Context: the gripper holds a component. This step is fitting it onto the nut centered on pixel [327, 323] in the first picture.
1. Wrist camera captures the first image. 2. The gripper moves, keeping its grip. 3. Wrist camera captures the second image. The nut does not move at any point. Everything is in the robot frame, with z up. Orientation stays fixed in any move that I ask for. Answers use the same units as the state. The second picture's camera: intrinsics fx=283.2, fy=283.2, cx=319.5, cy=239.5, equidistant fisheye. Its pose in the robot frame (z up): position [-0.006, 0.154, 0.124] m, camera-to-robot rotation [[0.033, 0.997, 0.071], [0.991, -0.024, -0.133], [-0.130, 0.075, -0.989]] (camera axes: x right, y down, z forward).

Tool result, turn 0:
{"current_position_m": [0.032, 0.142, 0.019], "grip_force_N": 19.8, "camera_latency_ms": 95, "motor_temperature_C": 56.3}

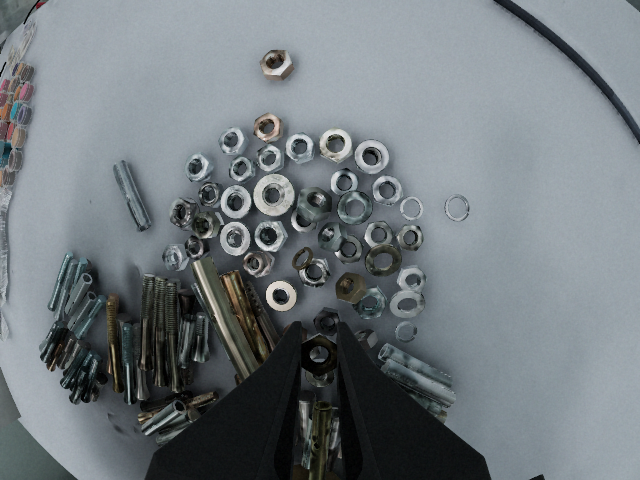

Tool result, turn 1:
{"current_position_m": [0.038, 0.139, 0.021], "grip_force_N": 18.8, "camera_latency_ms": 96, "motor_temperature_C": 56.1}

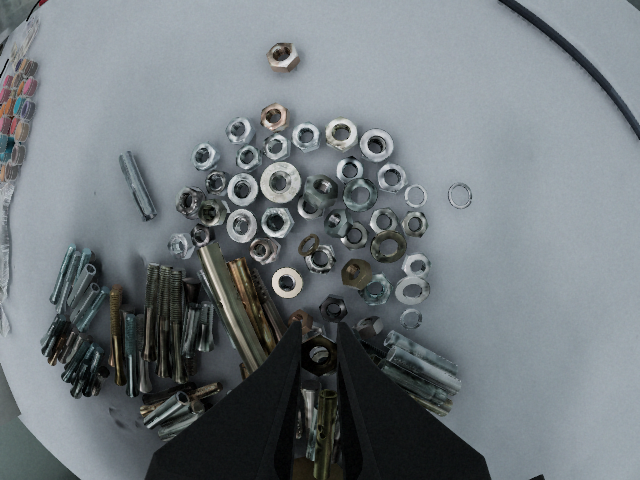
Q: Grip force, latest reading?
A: 18.8 N
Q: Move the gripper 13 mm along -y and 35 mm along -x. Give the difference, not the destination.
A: [-0.035, -0.013, 0.000]
